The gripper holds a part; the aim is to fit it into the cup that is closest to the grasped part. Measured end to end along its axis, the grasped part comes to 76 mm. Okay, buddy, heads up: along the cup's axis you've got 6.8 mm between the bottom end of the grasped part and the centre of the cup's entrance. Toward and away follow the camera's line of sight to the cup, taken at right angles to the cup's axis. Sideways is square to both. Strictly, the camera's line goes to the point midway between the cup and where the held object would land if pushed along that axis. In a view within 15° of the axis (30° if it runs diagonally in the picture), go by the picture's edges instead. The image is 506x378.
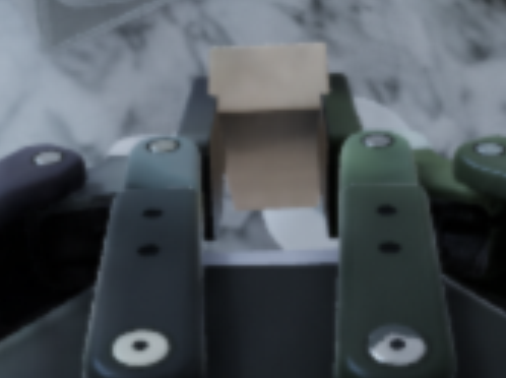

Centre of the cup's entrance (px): [355, 160]
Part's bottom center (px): [275, 185]
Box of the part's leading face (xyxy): [232, 159, 318, 211]
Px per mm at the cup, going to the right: 3.1
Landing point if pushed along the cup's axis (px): [271, 193]
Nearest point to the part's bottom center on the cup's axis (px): [361, 151]
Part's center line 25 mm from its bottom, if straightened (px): [292, 151]

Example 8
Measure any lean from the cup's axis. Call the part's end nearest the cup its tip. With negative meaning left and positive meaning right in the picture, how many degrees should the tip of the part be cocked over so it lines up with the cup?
-7.7°

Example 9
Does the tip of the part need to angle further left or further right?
Further left

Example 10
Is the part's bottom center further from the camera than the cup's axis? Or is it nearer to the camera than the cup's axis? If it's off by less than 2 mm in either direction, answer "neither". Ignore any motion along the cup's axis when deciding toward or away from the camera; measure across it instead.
Nearer

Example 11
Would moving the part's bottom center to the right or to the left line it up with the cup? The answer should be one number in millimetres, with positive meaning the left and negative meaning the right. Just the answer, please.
-16.9

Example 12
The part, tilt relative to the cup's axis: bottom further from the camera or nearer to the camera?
Further

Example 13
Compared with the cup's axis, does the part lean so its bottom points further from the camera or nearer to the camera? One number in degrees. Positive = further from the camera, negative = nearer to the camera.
9.9
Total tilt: 12.5 degrees
